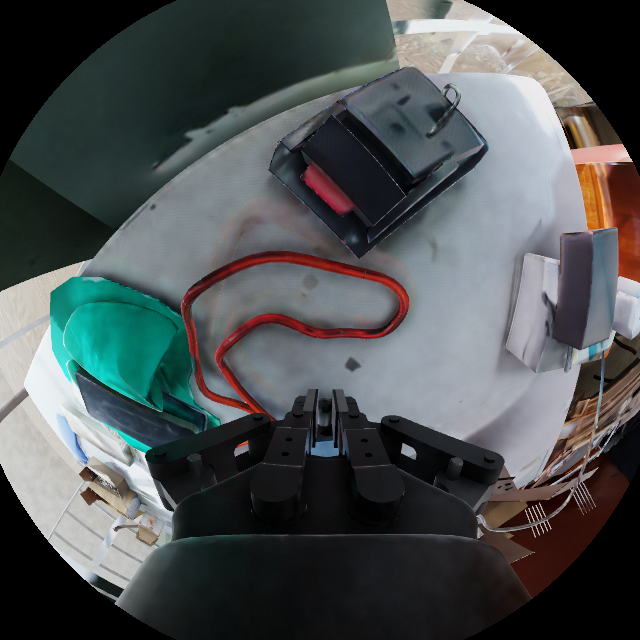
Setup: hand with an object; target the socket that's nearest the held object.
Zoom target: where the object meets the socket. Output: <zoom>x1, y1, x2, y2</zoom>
<zoom>280, 370, 380, 470</zoom>
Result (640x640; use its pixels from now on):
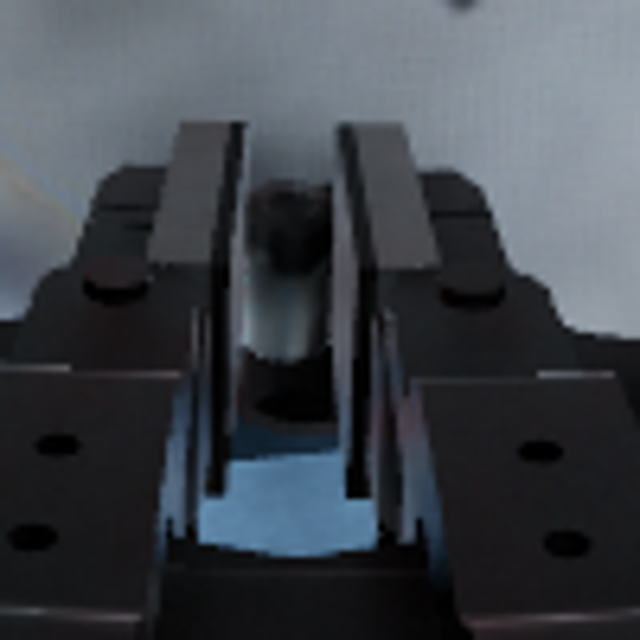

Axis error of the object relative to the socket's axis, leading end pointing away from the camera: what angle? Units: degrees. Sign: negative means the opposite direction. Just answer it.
-9

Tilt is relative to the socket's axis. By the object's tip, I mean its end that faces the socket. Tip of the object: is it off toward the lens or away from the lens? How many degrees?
Toward the lens, 9°

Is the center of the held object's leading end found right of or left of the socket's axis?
left

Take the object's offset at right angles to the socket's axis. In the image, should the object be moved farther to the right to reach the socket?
Yes

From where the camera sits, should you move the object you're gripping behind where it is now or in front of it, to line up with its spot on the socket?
In front

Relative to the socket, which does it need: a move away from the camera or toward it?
toward
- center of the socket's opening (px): (304, 374)
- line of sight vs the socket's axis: 43°
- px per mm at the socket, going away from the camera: 6.8
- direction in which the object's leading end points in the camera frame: [-0.02, 0.97, 0.23]
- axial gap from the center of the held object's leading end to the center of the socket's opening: 2.6 mm
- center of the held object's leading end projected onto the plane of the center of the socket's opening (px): (284, 357)
